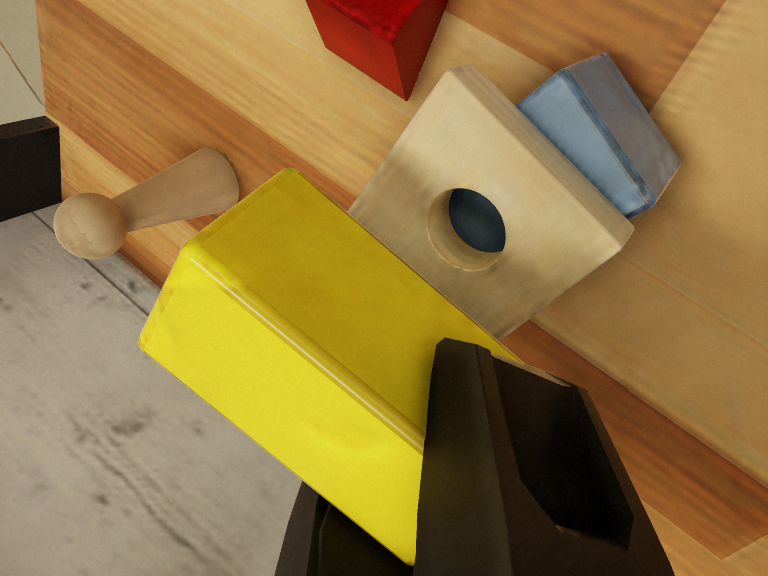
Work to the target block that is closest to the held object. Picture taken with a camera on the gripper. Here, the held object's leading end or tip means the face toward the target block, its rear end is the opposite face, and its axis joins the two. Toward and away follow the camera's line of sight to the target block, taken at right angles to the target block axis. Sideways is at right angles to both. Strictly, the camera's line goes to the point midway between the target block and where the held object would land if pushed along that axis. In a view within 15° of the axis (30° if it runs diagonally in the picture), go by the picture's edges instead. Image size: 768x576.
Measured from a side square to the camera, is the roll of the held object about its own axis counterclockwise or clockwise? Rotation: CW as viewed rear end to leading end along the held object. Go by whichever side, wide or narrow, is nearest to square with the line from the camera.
clockwise
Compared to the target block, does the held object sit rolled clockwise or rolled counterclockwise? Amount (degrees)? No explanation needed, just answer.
clockwise, 1°
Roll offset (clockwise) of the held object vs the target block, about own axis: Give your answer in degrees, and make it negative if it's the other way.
1
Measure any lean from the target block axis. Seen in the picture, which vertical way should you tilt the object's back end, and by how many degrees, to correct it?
Up, 11°
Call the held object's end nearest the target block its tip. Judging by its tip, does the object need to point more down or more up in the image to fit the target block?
down
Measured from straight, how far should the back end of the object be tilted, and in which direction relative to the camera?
3°, away from the camera
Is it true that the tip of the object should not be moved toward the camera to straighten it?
No
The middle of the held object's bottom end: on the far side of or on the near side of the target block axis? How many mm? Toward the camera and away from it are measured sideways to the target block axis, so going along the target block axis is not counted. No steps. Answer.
far side, 12.1 mm
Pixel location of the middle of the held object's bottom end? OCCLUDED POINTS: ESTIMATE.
[385, 317]
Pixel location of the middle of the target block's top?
[462, 230]
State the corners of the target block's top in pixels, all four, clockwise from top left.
[446, 66], [626, 249], [474, 361], [339, 216]
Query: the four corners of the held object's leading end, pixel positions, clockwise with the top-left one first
[292, 158], [558, 386], [459, 444], [234, 256]
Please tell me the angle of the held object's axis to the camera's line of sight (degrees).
44°
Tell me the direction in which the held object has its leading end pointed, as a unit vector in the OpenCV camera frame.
[0.39, -0.54, 0.75]
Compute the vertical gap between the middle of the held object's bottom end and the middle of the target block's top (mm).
19.9 mm
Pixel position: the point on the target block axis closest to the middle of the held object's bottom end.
[410, 270]
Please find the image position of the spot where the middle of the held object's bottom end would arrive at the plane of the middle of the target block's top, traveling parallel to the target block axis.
[436, 274]
